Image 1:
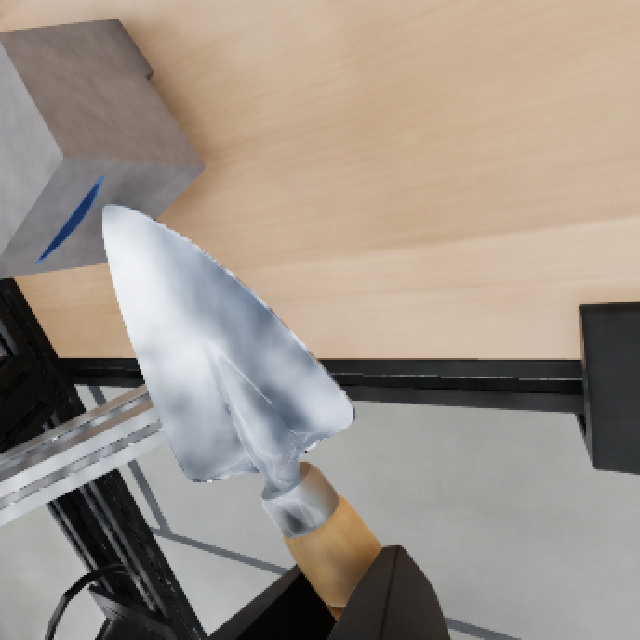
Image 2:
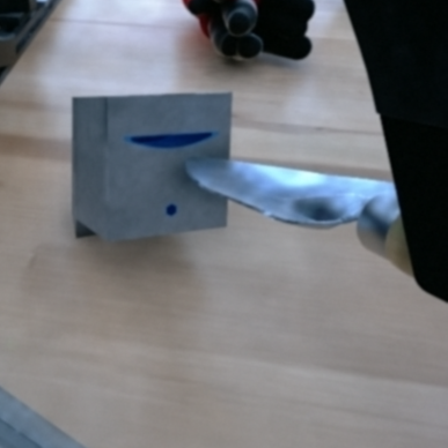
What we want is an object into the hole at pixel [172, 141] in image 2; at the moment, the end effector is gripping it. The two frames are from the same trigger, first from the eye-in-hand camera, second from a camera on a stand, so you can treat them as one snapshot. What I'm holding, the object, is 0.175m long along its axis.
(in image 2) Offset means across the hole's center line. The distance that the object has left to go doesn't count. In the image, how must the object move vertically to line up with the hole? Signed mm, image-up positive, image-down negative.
+5 mm
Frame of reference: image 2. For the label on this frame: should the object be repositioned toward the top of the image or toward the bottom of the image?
Top
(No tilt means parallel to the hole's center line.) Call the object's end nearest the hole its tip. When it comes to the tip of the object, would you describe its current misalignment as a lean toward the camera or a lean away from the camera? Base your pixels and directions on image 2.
Toward
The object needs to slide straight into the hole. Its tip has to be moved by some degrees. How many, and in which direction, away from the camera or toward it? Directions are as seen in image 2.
2.8 degrees, away from the camera.
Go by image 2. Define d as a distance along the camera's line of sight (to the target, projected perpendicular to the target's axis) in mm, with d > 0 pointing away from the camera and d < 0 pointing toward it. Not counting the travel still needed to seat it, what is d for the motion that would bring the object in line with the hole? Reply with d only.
-9
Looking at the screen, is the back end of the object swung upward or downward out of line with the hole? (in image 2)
downward
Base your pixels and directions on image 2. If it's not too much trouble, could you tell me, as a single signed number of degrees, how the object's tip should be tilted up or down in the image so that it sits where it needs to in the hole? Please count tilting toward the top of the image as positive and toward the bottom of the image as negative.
-6.8°
